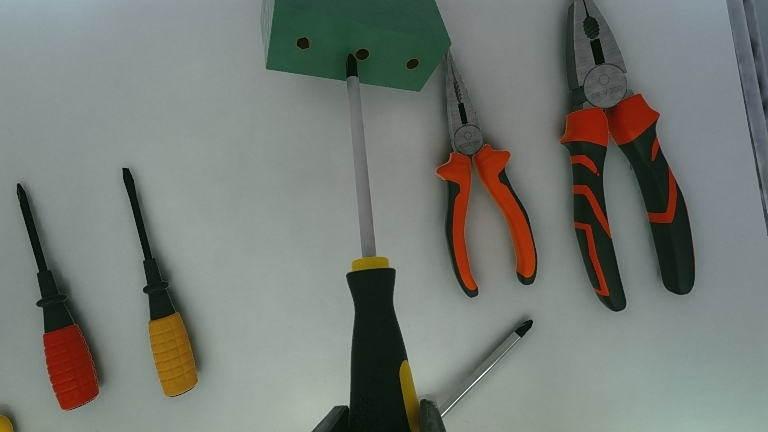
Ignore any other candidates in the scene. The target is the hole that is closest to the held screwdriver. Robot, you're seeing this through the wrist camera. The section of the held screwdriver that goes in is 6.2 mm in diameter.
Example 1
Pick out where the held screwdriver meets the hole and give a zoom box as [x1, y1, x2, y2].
[300, 20, 400, 120]
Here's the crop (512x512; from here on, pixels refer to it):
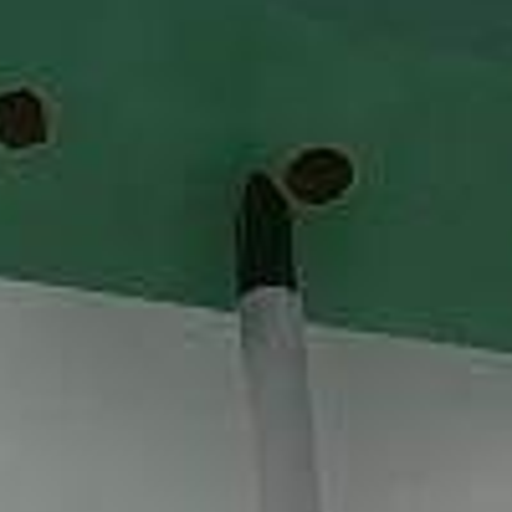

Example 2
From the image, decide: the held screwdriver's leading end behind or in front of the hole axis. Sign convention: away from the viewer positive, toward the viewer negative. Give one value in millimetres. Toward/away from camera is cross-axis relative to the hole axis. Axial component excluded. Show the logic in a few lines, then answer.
Leading end at [257, 177], hole at [319, 176]
Gap along the axis ≈ 0.6 mm
Pushed straight in, it lands at [255, 172]
Its miss has a component of 20.4 px toward the viewer
Scale that way ≈ 8.19 px/mm
Offset = 20.4 / 8.19 = 2.5 mm
So: -2.5

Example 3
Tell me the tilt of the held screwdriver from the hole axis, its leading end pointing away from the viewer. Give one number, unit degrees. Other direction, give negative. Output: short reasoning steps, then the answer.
Leading end at [257, 177]
30 mm back along its center line: [283, 451]
If it were straight, that would be at [315, 421]
The difference has a component of 24.9 px away from the viewer
At about 7.21 px/mm, that's 24.9 / 7.21 = 3.5 mm
Its tail end leans asin(3.5 / 30) = 7° that way, so its leading end points toward the viewer
So: -7

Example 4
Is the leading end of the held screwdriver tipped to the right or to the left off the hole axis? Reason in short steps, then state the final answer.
Leading end at [257, 177]
30 mm back along its center line: [283, 451]
If it were straight, that would be at [315, 421]
The difference has a component of 39.8 px to the left
At about 10.8 px/mm, that's 39.8 / 10.8 = 3.7 mm
Its tail end leans asin(3.7 / 30) = 7° that way, so its leading end points to the right
So: Right
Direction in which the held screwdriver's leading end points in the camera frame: [-0.10, -0.97, 0.23]
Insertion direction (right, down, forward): [-0.21, -0.91, 0.35]
